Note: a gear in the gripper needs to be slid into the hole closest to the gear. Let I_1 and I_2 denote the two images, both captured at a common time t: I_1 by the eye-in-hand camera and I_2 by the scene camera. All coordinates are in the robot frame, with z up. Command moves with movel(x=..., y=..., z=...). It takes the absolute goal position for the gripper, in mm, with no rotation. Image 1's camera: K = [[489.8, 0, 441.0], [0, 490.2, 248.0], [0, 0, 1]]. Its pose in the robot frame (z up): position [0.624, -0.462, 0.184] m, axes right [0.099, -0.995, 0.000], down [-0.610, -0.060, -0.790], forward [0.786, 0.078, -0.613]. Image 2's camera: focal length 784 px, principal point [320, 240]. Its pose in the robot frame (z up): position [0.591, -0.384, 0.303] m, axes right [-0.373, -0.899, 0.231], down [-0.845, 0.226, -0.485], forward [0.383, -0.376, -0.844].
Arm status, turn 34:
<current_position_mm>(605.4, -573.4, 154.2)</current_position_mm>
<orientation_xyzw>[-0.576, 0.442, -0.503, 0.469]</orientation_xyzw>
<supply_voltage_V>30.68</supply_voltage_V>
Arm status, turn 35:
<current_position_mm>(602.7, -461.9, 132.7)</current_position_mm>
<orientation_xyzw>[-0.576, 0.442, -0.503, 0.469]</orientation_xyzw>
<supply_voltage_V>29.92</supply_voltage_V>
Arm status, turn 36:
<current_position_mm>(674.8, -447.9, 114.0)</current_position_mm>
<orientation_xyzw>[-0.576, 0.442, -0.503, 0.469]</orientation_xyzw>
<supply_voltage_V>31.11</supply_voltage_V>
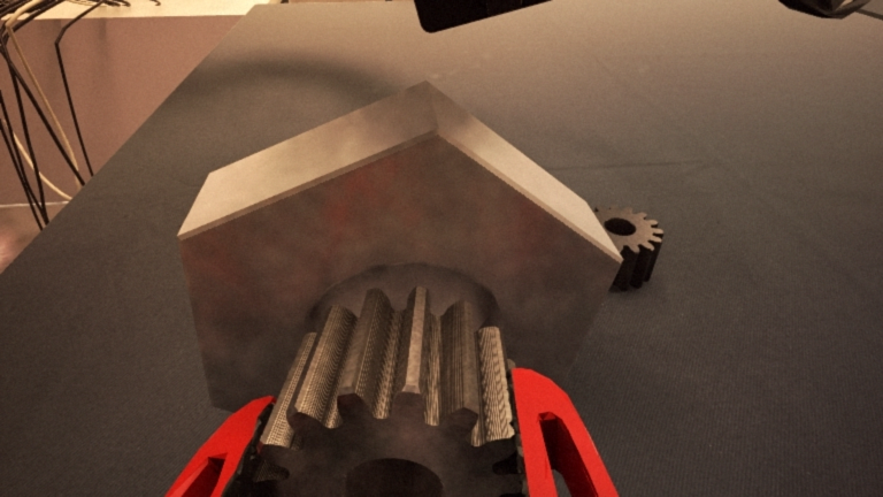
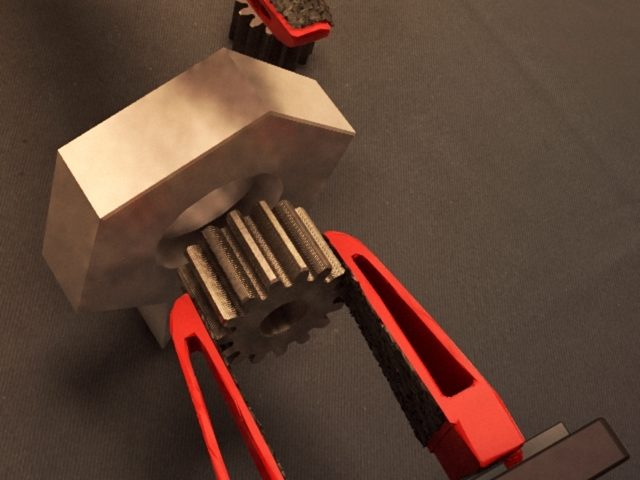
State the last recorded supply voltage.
31.11 V

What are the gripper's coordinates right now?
(674.8, -447.9, 114.0)

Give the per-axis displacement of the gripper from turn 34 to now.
(69.4, 125.5, -40.2)

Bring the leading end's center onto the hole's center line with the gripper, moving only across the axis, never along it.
movel(x=674.9, y=-448.1, z=110.4)
